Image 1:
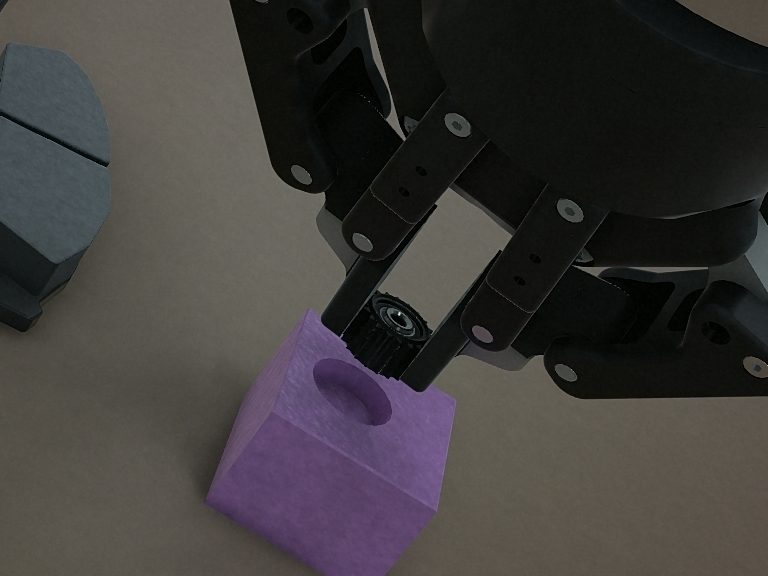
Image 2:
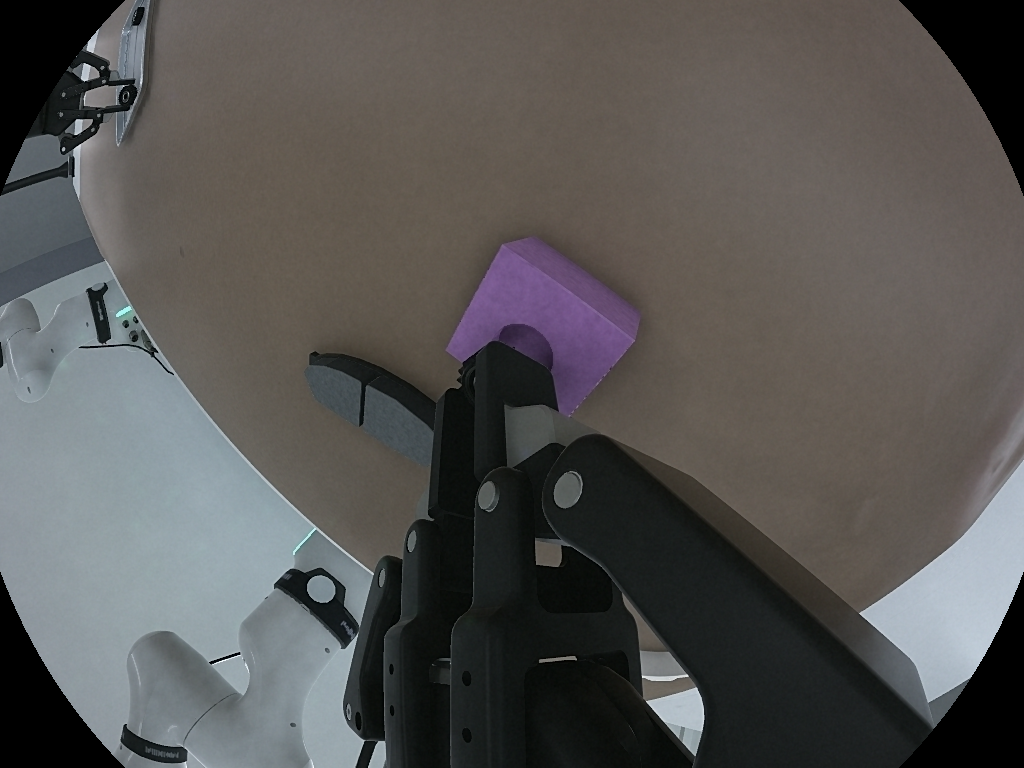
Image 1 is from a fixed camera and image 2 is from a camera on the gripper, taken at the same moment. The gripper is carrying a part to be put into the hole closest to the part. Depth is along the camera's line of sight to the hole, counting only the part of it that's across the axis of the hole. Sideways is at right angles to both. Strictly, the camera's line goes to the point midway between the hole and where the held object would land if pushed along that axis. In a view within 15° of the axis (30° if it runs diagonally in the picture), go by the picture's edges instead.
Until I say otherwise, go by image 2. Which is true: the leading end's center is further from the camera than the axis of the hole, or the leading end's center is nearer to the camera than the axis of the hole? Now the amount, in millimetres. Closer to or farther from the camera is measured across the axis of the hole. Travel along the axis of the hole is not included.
1.6 mm further
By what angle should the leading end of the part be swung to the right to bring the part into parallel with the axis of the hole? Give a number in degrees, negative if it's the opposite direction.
-1.5
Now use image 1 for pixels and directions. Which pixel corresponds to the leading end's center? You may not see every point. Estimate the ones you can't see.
(373, 352)
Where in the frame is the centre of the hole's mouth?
(352, 391)
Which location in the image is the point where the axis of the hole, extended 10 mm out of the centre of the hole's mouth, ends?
(375, 361)
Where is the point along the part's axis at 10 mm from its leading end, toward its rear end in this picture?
(397, 321)
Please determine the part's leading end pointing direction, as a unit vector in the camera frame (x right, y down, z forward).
[-0.54, 0.72, 0.43]
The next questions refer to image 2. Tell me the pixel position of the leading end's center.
(503, 373)
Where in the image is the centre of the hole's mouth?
(520, 355)
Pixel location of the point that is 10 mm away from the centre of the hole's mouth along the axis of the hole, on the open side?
(509, 368)
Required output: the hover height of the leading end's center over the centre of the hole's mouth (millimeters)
11.7
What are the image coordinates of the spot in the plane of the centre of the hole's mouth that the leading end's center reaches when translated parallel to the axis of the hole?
(517, 358)
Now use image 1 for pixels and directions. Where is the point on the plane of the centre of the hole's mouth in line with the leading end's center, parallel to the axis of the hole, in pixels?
(347, 387)
